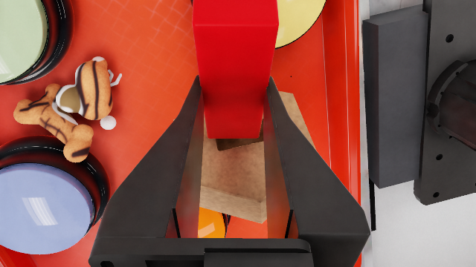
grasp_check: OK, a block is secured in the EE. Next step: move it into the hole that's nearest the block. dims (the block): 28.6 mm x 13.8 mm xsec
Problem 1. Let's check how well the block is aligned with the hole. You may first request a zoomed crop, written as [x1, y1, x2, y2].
[120, 0, 370, 250]
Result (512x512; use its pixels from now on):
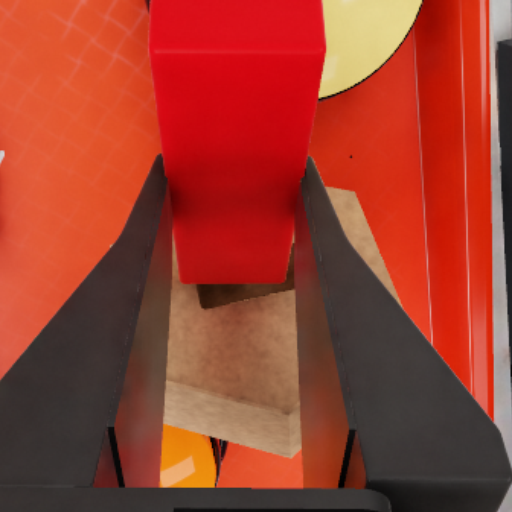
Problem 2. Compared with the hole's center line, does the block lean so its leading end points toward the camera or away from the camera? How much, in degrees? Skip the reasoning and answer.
Away, 9 degrees
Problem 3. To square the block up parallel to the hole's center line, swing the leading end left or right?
Right
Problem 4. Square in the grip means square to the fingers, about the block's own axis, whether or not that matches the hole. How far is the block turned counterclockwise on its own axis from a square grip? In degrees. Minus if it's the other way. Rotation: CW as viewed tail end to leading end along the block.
1
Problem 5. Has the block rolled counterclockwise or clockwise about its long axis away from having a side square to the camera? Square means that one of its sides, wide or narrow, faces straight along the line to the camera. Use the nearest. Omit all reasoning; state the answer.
Counterclockwise
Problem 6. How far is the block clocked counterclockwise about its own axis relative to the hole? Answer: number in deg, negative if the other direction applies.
-12
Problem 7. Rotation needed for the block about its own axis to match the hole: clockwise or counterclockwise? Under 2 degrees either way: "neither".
Counterclockwise
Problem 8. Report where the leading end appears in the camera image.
(232, 262)
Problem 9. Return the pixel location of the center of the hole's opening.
(249, 275)
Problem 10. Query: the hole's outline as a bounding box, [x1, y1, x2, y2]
[191, 241, 309, 310]
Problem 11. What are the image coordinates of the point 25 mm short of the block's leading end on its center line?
(233, 216)
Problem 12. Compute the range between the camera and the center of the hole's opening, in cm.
20.3 cm
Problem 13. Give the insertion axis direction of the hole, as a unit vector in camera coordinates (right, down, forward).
[0.08, 0.56, 0.82]
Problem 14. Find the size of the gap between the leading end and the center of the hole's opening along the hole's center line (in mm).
5.6 mm
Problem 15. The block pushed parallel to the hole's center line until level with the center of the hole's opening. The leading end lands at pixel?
(234, 273)
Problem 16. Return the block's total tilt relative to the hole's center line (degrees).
10 degrees
